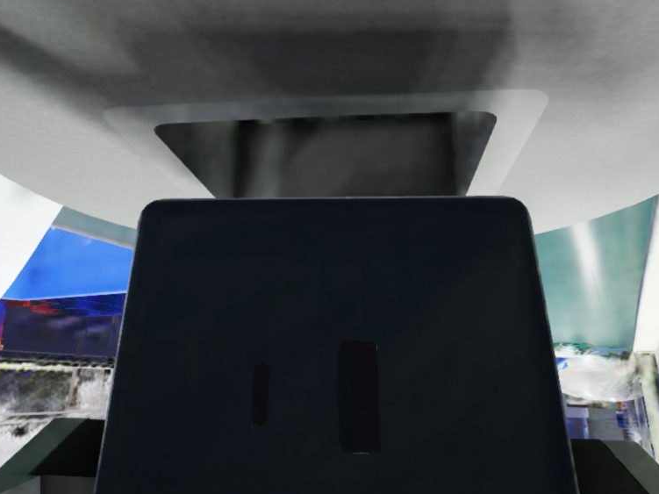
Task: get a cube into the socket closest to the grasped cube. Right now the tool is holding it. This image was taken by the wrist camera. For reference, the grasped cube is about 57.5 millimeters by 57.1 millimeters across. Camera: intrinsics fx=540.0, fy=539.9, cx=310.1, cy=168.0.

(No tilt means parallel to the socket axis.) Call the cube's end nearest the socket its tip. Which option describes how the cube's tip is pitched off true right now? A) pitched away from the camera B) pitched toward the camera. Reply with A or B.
A

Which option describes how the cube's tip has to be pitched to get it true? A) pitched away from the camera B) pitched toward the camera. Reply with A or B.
B

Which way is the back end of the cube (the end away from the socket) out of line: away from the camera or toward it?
Toward it

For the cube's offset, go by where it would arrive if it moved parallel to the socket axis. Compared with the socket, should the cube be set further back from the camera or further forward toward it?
Further back

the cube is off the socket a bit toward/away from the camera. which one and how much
toward, 9.6 mm

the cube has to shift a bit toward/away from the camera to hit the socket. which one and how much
away, 9.6 mm
